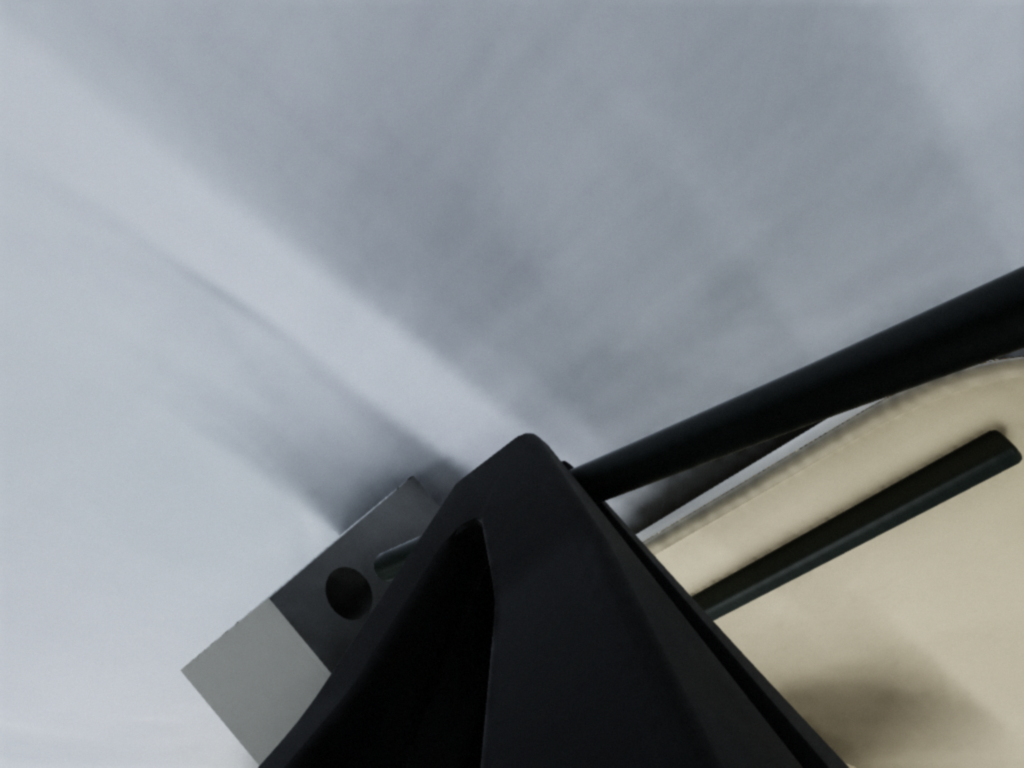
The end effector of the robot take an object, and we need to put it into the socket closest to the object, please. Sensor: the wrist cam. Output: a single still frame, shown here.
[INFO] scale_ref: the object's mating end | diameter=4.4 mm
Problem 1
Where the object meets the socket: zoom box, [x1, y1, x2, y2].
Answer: [300, 530, 440, 670]
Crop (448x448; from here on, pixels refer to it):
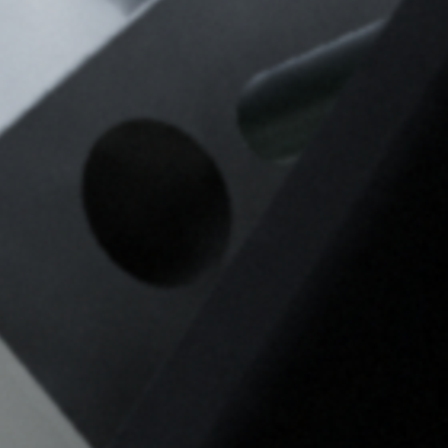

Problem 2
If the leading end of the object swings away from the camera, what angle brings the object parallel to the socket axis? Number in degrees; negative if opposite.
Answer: -12

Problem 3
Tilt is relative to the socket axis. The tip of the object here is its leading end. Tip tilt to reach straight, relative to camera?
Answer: 12° toward the camera.

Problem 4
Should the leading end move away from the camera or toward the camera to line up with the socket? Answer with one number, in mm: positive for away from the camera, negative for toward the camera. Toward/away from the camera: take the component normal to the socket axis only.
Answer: -4
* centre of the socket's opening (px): [158, 201]
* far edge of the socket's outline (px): [213, 160]
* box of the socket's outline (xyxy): [81, 118, 232, 287]
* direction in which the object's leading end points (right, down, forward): [-0.68, 0.41, 0.60]
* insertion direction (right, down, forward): [-0.70, 0.58, 0.42]
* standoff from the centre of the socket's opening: 5 mm
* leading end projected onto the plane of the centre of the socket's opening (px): [205, 165]
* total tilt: 15°
